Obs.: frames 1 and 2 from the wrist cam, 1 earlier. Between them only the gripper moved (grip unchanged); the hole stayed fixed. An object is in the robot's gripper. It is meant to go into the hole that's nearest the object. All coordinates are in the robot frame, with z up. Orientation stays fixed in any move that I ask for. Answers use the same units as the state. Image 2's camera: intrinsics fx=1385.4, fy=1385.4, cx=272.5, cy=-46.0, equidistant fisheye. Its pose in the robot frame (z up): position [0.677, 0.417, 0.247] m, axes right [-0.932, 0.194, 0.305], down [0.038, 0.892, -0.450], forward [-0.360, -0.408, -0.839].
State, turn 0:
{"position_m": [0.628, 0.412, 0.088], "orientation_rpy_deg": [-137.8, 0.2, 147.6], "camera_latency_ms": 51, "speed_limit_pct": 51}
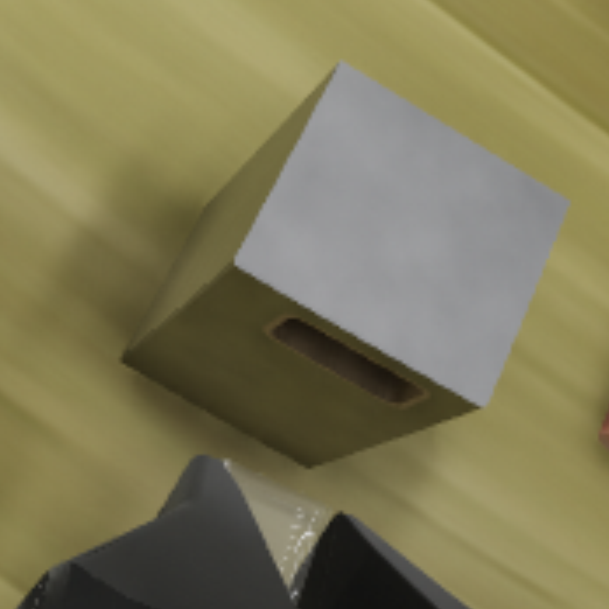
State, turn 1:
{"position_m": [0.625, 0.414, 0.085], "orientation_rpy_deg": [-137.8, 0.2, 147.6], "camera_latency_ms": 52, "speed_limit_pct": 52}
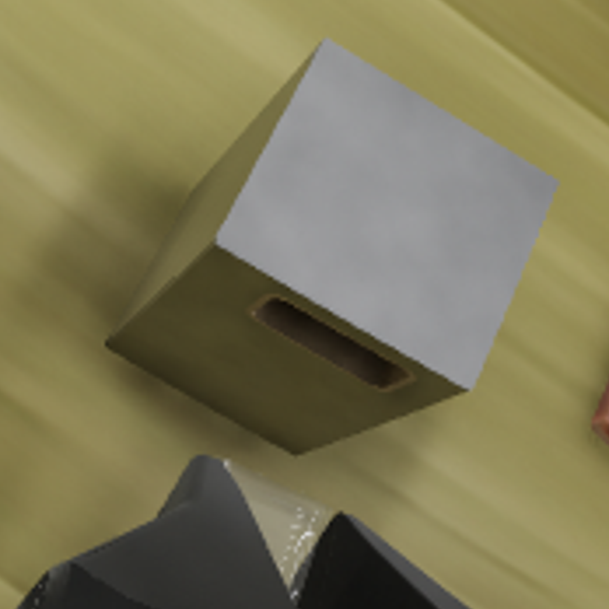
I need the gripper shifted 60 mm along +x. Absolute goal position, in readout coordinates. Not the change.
[0.685, 0.414, 0.085]
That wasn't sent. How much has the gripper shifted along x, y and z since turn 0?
[-0.003, 0.002, -0.003]
